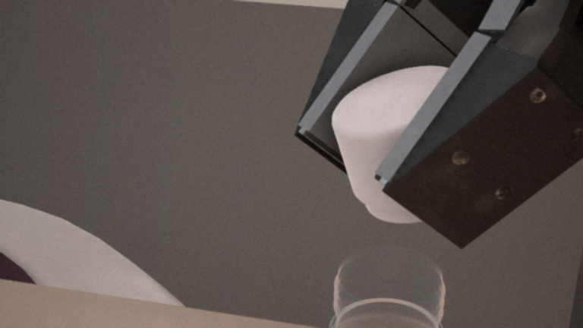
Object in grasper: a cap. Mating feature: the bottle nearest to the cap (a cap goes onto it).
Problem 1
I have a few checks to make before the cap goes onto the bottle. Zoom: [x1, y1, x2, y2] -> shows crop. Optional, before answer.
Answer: [250, 8, 570, 328]
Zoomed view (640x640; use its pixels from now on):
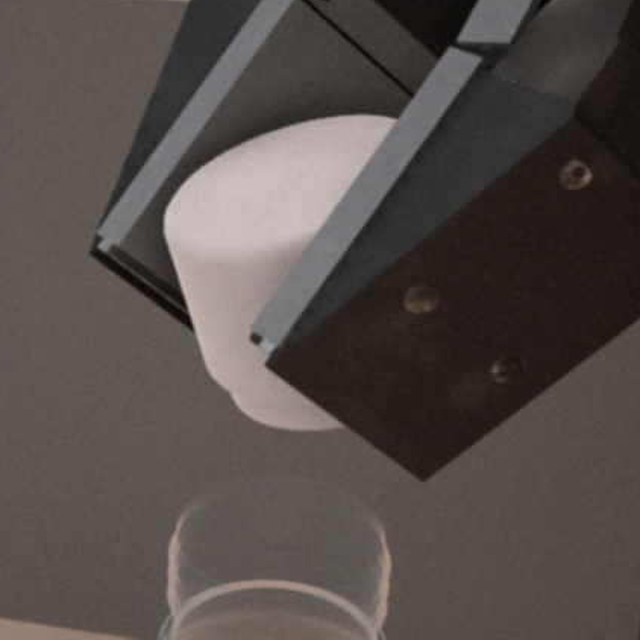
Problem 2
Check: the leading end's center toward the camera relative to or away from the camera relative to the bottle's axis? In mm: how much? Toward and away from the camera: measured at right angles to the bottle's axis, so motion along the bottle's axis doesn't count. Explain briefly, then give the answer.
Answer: Leading end at (351, 360), bottle at (279, 547)
Gap along the axis ≈ 24.5 mm
Pushed straight on, it lands at (337, 532)
Its miss has a component of 20.1 px away from the camera
Scale that way ≈ 4.78 px/mm
Offset = 20.1 / 4.78 = 4.2 mm
Final answer: 4.2 mm away
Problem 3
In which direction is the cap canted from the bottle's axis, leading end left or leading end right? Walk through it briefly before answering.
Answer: Leading end at (351, 360)
20 mm back along its center line: (305, 212)
If it were straight, that would be at (363, 206)
The difference has a component of 57.6 px left
At about 8.95 px/mm, that's 57.6 / 8.95 = 6.4 mm
Its back end leans asin(6.4 / 20) = 19° that way, so its leading end points right
Final answer: Right
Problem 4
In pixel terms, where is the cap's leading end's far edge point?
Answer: (353, 299)
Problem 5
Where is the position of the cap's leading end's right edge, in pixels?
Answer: (474, 334)
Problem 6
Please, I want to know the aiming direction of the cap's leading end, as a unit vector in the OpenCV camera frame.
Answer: [0.31, 0.84, 0.44]
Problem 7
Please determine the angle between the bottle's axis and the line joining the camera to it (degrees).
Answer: 54
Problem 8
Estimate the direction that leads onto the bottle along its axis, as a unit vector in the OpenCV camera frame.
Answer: [-0.01, 0.87, 0.49]
